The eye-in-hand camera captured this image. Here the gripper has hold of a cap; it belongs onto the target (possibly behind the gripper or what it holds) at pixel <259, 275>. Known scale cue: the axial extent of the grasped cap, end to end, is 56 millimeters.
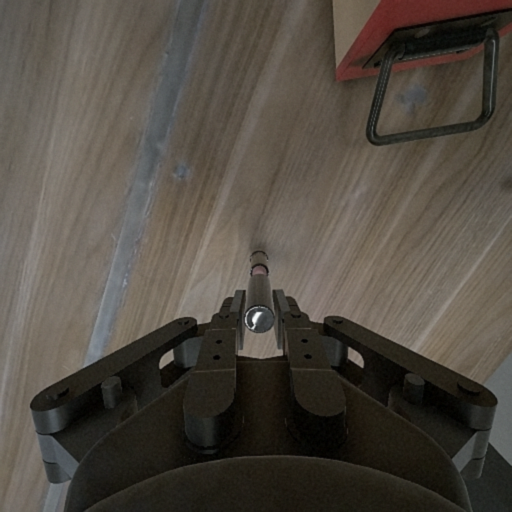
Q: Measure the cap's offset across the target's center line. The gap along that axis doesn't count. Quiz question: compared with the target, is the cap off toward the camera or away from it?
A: Away from it

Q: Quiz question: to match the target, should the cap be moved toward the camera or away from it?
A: Toward it

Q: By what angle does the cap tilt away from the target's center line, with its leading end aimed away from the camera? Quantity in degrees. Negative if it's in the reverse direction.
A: 1

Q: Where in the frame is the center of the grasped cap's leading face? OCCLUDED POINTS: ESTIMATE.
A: (259, 284)

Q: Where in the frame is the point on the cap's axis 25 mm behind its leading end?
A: (259, 297)

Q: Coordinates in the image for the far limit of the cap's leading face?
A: (259, 295)

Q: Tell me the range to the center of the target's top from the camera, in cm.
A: 18.8 cm

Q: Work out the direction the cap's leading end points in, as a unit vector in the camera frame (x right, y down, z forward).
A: [0.02, -0.24, 0.97]

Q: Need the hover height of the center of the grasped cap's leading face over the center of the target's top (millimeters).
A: 2

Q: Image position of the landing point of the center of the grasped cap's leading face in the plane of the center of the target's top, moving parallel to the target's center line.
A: (259, 283)

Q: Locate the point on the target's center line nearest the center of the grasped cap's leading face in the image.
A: (259, 276)

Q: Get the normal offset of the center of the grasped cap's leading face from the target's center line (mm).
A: 7
